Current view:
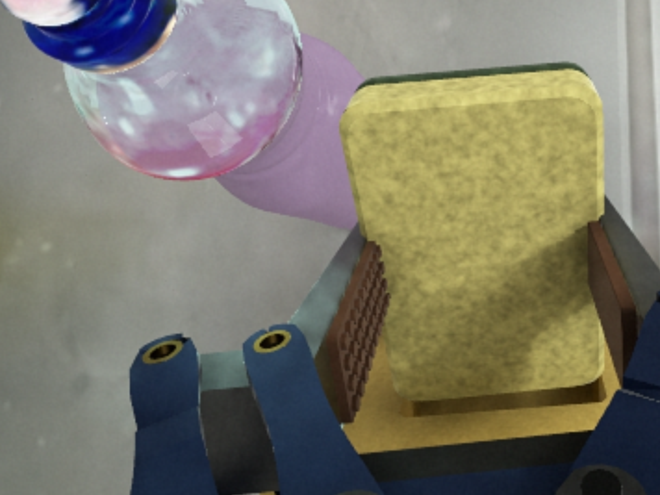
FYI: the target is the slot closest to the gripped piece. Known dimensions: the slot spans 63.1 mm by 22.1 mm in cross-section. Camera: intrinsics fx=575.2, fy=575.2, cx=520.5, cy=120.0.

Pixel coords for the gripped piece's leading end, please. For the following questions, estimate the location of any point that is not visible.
[500, 369]
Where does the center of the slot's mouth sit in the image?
[503, 385]
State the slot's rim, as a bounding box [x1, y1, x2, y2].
[397, 356, 608, 418]
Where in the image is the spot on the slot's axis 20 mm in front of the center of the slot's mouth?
[498, 329]
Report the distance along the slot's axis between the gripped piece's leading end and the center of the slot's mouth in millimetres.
7 mm
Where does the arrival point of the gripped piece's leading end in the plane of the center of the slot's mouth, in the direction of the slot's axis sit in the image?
[502, 390]
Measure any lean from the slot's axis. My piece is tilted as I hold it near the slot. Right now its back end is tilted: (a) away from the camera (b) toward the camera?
b
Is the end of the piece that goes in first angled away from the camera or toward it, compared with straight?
away
